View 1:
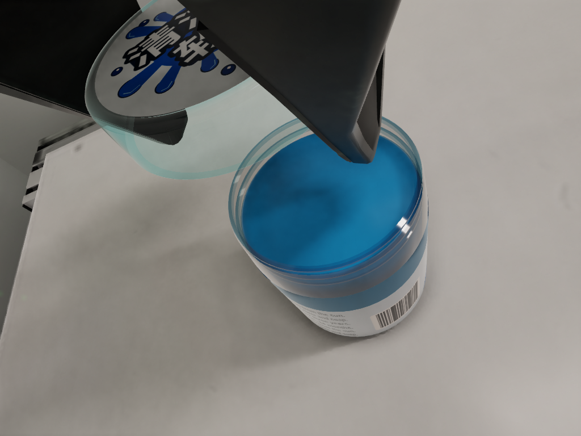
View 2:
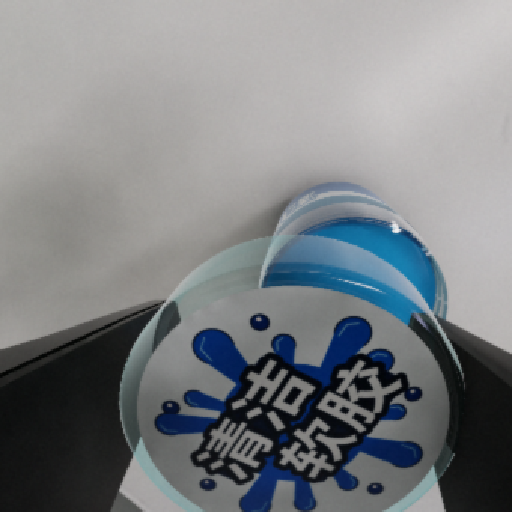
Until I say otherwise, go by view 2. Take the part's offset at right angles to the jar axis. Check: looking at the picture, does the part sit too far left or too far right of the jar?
Too far left
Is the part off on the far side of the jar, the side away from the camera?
No
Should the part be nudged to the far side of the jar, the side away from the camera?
Yes
